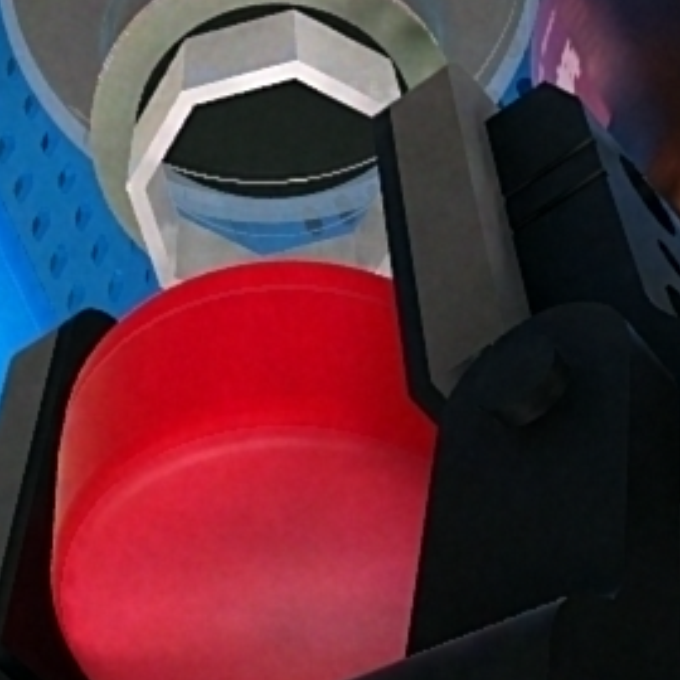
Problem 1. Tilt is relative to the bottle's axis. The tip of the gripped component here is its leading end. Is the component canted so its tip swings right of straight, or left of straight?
Right
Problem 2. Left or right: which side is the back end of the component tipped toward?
Left
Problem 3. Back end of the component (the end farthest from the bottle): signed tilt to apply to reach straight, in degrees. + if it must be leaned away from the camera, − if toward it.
-6.4°
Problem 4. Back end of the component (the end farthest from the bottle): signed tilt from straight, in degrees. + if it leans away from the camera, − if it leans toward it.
6.4°
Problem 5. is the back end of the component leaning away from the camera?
yes
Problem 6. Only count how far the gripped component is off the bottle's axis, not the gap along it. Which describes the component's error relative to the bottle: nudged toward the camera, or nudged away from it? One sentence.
It's nudged away from the camera.
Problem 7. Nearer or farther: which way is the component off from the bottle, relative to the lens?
Farther
